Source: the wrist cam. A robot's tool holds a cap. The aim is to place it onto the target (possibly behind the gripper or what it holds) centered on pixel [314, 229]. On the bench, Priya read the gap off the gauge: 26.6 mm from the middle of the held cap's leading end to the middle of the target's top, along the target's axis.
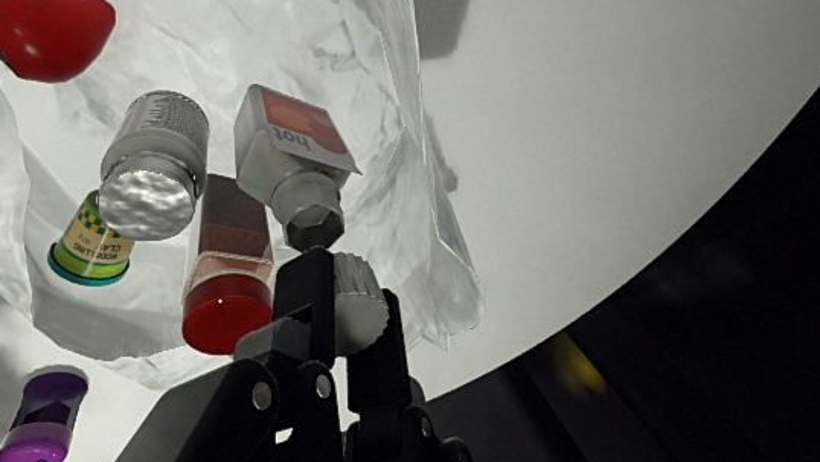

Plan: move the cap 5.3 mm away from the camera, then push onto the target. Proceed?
Not yet. That move goes the wrong way. Move the cap 5.3 mm toward the camera. Then slide it straight on.
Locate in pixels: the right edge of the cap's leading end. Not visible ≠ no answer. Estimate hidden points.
(373, 272)
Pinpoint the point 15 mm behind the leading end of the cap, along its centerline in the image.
(340, 319)
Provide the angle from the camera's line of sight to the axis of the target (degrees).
42°
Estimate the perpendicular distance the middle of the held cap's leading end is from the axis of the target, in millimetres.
5.3 mm
